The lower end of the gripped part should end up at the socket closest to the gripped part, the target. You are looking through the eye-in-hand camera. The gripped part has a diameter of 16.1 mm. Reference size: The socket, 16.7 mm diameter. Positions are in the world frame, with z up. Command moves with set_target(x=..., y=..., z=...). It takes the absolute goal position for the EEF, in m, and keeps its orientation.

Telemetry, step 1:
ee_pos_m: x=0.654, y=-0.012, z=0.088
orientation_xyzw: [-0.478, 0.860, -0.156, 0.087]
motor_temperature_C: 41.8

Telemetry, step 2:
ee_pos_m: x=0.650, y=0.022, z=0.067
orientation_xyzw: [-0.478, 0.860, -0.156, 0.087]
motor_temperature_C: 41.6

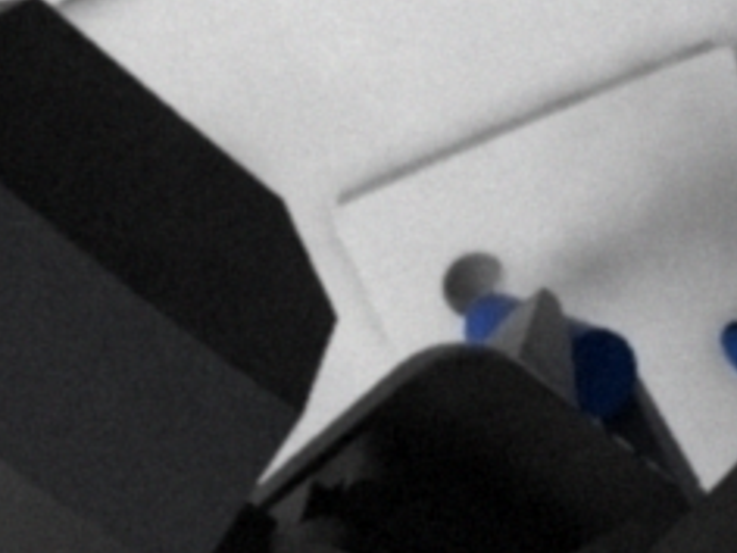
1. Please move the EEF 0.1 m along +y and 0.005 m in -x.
set_target(x=0.645, y=0.122, z=0.067)
